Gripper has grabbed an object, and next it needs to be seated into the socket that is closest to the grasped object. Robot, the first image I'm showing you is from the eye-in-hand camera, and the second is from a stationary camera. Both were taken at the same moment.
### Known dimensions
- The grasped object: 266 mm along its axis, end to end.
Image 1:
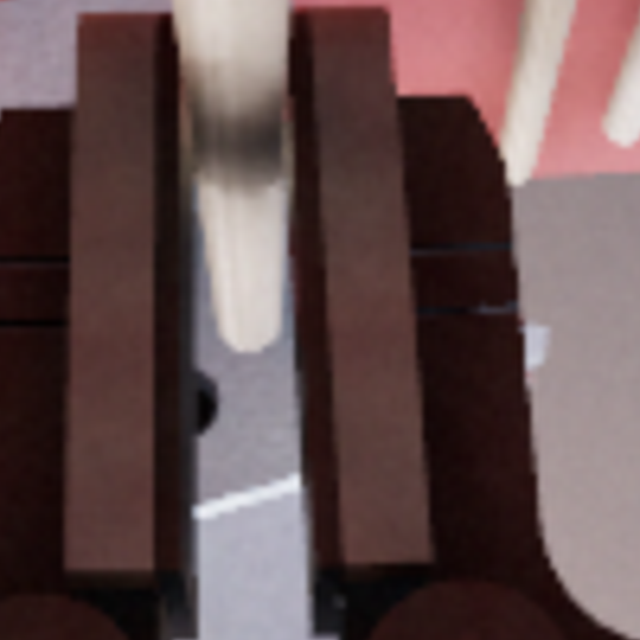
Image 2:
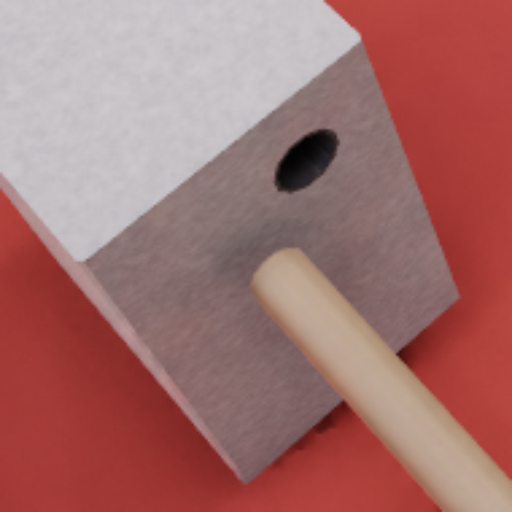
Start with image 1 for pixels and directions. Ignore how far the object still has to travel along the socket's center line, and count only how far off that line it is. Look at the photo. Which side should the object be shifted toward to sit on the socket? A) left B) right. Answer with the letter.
A

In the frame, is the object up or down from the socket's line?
It's up from the line in the frame.

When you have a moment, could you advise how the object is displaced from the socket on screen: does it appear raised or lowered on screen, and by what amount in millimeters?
Raised, 8.4 mm

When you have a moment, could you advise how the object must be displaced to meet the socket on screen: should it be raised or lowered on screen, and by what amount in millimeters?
Lowered, 8.4 mm

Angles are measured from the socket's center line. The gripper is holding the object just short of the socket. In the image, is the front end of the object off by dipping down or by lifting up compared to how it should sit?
down
